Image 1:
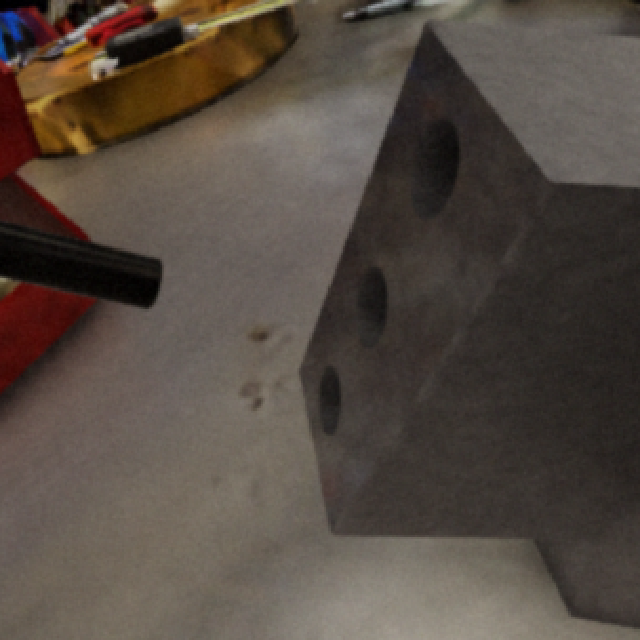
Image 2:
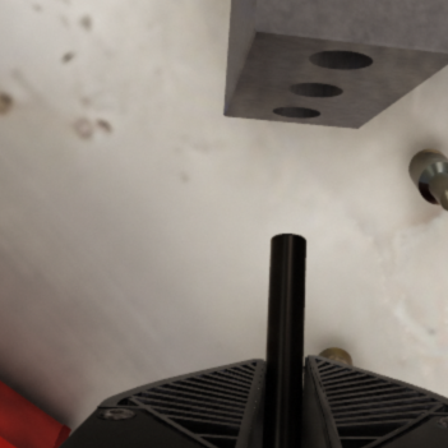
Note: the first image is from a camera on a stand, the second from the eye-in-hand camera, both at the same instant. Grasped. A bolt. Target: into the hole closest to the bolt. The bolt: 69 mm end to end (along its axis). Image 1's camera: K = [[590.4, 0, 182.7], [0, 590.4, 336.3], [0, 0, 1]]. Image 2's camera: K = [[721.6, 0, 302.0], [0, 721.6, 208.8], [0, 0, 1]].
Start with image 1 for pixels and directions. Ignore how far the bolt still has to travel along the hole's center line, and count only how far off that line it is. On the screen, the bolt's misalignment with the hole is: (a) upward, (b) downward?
(a) upward

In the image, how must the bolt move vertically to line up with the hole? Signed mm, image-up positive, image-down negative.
-2 mm

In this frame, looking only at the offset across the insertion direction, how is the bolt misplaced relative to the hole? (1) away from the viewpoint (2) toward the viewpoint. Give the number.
1

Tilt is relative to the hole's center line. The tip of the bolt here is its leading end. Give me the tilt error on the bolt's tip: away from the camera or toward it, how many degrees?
Away from the camera, 9°

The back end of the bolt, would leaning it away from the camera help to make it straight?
Yes

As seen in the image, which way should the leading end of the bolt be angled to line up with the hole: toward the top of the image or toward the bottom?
top

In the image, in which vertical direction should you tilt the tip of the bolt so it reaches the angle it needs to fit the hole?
Up

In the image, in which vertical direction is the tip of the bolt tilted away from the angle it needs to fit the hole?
Down
